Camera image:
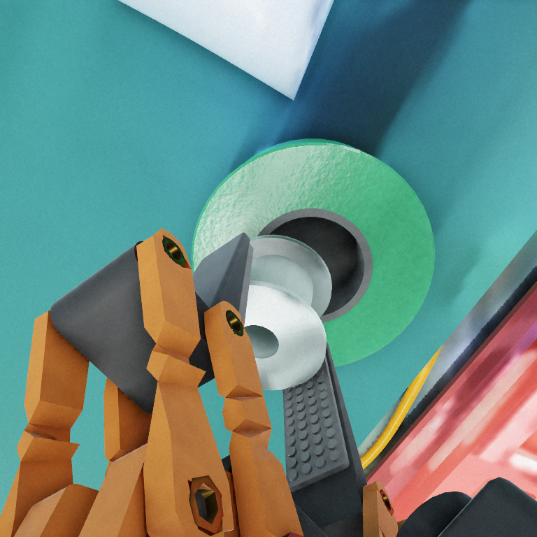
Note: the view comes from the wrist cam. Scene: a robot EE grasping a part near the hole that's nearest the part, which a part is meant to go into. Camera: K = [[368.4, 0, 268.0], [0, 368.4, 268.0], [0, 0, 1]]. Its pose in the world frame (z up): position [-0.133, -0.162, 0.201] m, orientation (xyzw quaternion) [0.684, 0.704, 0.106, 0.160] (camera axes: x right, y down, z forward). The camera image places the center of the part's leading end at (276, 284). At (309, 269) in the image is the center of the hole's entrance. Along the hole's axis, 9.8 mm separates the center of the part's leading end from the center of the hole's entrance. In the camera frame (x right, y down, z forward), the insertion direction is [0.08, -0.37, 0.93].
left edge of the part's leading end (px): (224, 278)
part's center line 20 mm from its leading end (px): (268, 310)
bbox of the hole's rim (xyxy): [255, 216, 364, 316]
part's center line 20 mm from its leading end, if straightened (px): (273, 304)
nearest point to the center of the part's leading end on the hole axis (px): (309, 277)
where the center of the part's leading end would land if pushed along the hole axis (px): (278, 275)
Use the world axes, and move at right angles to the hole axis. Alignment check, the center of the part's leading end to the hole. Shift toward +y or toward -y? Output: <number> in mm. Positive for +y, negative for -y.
14.9
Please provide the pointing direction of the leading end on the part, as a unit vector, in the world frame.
[-0.16, 0.12, -0.98]
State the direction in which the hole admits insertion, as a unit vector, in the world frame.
[0.00, 0.00, -1.00]
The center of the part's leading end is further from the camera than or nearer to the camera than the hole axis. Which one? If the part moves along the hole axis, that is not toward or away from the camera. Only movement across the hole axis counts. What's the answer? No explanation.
further
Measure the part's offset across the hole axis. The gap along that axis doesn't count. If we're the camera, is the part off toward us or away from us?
away from us
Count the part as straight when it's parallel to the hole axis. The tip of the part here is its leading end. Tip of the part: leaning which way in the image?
Right
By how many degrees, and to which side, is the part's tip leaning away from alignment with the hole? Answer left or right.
6.7 degrees, right
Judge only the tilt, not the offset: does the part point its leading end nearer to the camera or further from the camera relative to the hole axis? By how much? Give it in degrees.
9.1 degrees nearer
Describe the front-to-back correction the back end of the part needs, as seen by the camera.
Leaning toward the camera
